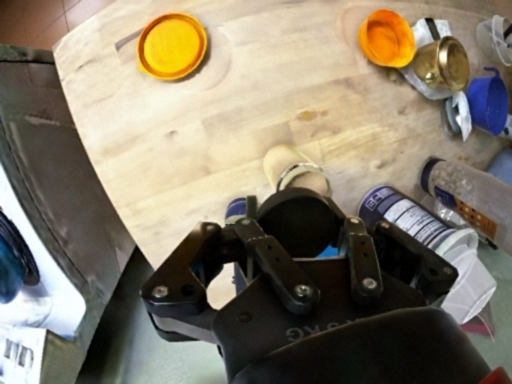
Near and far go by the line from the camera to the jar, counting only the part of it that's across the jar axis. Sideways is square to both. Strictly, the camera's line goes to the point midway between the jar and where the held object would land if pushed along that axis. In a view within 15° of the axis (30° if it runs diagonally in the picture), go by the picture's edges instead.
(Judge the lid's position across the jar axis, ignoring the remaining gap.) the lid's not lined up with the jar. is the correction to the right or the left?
to the right
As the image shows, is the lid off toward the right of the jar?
No
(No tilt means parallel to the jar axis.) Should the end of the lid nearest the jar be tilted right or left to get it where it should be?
left
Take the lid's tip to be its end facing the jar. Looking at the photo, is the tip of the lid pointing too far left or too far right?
It's pointing too far right.
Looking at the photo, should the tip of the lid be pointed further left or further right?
It should be pointed further left.
